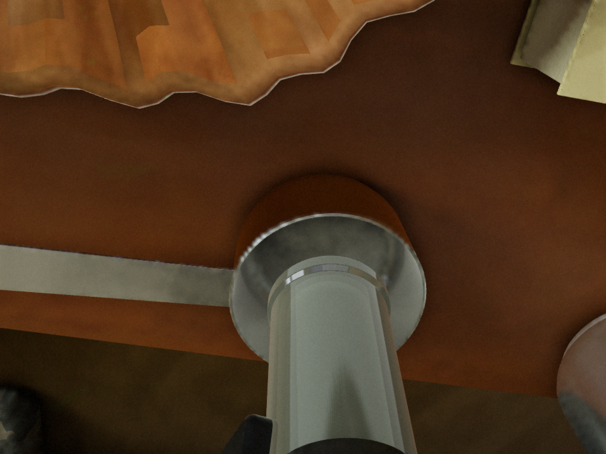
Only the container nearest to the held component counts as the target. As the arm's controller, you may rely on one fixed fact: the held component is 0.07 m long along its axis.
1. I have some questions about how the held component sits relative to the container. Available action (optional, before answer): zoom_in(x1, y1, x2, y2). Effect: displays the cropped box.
zoom_in(160, 104, 510, 454)
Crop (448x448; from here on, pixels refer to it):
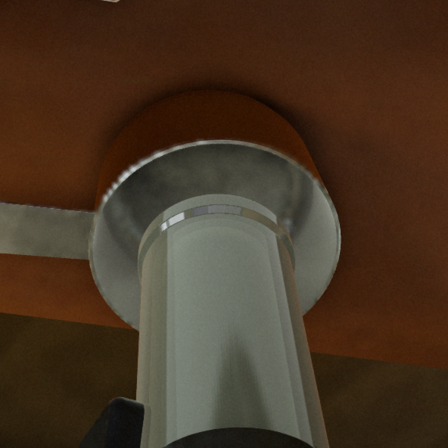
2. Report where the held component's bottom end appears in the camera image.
(215, 256)
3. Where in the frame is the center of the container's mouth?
(215, 252)
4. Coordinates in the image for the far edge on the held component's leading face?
(223, 313)
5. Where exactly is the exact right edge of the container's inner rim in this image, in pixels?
(337, 236)
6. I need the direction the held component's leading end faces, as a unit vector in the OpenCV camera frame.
[-0.01, -0.53, 0.85]
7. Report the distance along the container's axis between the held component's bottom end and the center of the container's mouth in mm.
1.3 mm
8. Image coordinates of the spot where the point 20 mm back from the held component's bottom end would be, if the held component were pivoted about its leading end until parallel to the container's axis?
(223, 317)
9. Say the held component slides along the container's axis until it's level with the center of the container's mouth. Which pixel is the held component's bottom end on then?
(215, 253)
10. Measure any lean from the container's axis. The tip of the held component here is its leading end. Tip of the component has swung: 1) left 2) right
2
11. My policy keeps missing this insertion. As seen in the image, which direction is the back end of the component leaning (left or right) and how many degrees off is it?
Left, 2 degrees
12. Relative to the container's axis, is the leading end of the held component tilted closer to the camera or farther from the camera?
Closer
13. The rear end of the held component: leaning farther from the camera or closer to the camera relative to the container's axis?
Farther
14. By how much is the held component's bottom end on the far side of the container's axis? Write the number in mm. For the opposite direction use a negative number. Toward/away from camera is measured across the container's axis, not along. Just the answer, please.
0.1
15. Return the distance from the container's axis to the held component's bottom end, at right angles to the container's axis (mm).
0.1
